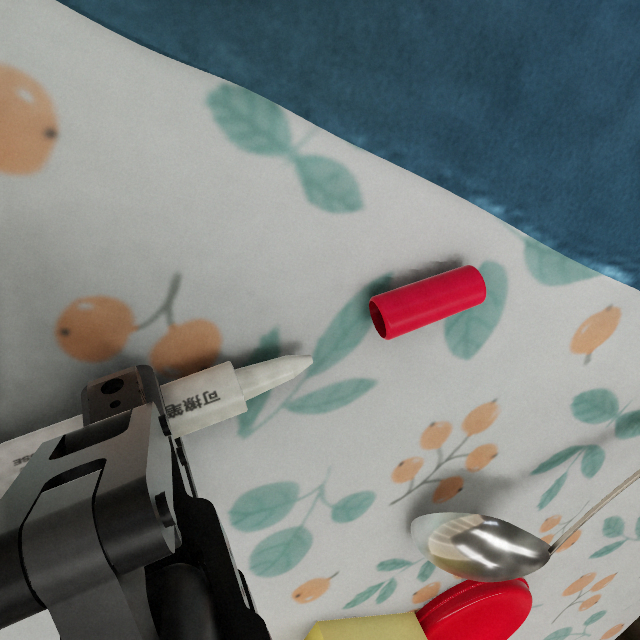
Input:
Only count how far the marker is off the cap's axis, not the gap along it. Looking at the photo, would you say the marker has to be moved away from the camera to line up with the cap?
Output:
No

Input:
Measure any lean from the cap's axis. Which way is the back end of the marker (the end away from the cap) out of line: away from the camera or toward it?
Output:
Toward it

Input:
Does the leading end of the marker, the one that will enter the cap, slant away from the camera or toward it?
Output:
away

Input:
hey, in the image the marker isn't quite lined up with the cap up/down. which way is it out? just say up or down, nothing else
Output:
down
